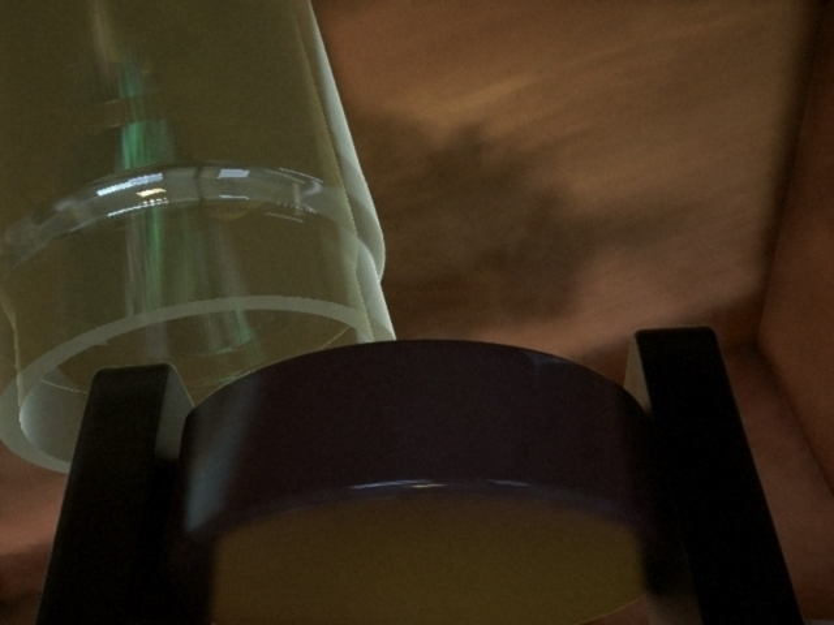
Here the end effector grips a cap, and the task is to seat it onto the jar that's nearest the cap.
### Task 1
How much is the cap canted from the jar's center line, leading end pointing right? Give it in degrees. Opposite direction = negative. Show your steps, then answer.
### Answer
Leading end at [413, 461]
10 mm back along its center line: [417, 565]
If it were straight, that would be at [441, 564]
The difference has a component of 24.4 px left
At about 11.22 px/mm, that's 24.4 / 11.22 = 2.2 mm
Its tail end leans asin(2.2 / 10) = 13° that way, so its leading end points right
Answer: 13

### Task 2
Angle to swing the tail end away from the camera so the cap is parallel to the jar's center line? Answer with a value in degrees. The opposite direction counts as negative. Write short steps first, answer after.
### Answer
If it were straight, the cap would be seen about 71° from end-on
It's seen about 66° from end-on
Its tail end leans 71 - 66 = 5° toward the camera, so its leading end points away from the camera
Answer: 5

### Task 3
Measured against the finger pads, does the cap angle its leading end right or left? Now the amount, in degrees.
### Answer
left, 1°

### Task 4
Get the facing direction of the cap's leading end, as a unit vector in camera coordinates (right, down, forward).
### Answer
[-0.04, -0.83, 0.56]

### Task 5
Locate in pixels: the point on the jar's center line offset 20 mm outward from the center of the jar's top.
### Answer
[243, 607]

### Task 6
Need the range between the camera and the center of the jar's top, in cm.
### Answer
9.1 cm

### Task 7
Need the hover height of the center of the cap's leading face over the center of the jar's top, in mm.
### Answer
10.9 mm

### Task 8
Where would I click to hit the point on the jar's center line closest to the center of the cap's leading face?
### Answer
[227, 508]

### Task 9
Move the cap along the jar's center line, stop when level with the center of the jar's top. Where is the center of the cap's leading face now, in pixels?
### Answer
[386, 360]
